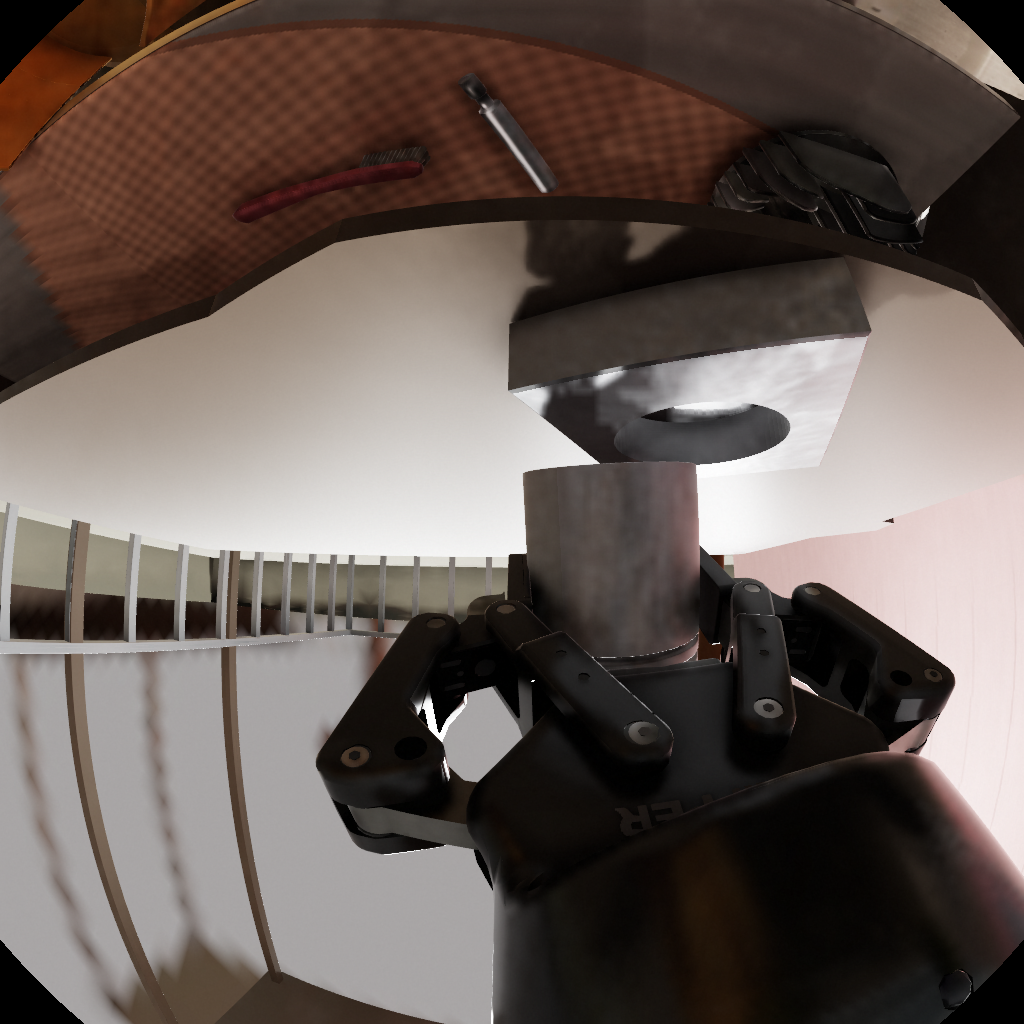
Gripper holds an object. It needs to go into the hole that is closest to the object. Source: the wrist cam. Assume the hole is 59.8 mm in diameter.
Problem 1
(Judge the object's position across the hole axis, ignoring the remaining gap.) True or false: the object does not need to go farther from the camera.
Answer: True

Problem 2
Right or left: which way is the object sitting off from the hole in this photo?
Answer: left

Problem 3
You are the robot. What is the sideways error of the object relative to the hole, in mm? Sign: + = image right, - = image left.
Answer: -32.2 mm

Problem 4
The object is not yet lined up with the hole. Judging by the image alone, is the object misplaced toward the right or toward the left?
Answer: Toward the left

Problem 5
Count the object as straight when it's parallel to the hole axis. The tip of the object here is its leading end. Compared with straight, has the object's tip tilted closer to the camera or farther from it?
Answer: Closer to the camera.
